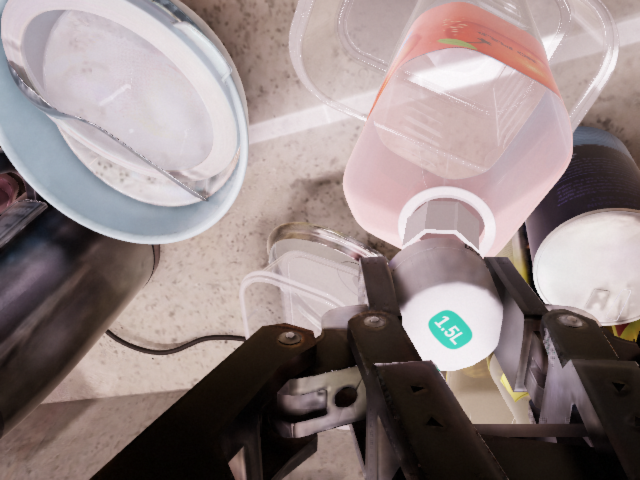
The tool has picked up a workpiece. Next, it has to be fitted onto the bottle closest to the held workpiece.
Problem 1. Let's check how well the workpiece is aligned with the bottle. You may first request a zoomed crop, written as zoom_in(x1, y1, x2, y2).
zoom_in(360, 190, 530, 360)
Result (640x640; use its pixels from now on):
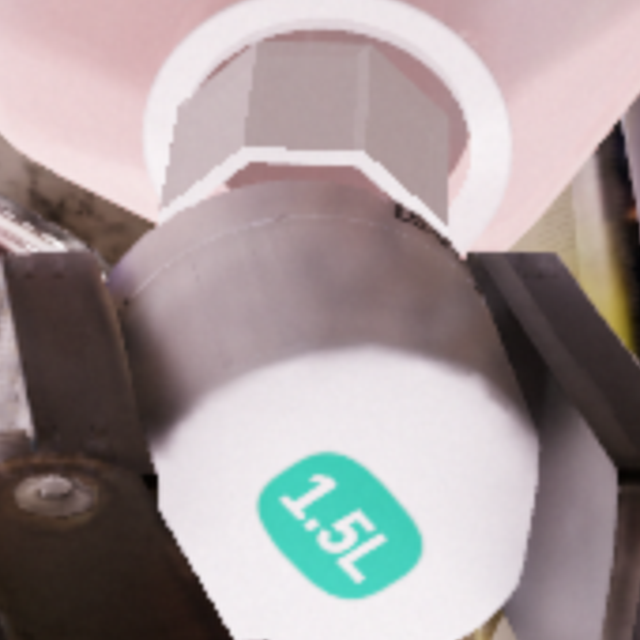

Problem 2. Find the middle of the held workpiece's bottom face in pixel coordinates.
(282, 352)

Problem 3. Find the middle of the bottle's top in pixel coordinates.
(299, 268)

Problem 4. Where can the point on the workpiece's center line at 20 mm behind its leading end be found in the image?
(333, 506)

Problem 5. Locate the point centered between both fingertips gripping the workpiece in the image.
(266, 368)

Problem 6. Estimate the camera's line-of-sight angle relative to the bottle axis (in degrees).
34.9°

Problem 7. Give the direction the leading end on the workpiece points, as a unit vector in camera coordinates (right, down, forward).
[0.00, -0.47, 0.88]

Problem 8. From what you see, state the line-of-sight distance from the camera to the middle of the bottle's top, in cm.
18.6 cm

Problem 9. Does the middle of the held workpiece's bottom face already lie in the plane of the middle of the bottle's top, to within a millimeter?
no

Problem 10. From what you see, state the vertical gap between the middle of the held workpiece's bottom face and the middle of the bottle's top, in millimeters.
15.5 mm

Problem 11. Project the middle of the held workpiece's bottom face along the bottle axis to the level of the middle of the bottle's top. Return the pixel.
(293, 242)

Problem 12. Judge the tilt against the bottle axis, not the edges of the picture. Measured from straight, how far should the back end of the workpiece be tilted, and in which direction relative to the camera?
5.0°, away from the camera

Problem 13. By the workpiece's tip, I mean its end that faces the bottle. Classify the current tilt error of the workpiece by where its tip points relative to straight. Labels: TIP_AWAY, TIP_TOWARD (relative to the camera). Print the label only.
TIP_AWAY

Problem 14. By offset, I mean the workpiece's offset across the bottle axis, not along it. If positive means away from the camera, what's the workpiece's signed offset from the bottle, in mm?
-2.6 mm

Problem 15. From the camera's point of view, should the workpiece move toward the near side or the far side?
Toward the far side.

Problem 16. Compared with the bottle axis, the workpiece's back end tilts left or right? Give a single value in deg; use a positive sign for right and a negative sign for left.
13.1

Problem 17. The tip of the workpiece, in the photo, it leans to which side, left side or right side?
left
